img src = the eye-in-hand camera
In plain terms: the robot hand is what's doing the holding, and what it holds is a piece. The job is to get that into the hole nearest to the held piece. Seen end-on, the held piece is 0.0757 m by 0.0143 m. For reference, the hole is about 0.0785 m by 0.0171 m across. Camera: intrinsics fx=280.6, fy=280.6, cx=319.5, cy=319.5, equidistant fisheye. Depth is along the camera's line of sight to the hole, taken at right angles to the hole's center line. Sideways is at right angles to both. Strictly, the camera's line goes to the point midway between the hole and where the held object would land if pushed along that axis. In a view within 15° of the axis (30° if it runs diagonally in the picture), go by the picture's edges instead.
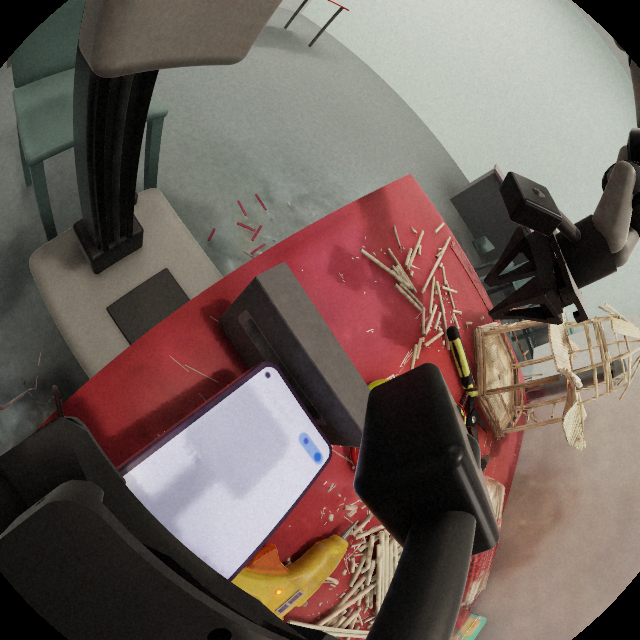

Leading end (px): (299, 408)
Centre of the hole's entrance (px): (281, 372)
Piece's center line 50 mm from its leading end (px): (246, 462)
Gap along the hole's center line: 7 mm
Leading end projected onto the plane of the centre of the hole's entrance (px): (307, 400)
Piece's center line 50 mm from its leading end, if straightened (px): (240, 462)

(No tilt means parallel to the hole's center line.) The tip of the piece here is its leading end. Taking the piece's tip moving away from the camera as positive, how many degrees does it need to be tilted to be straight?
-12°

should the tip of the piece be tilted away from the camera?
no

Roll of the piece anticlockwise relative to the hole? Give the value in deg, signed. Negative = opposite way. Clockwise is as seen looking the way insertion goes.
-1

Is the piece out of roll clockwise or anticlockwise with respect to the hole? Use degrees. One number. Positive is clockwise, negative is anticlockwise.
1
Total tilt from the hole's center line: 12°
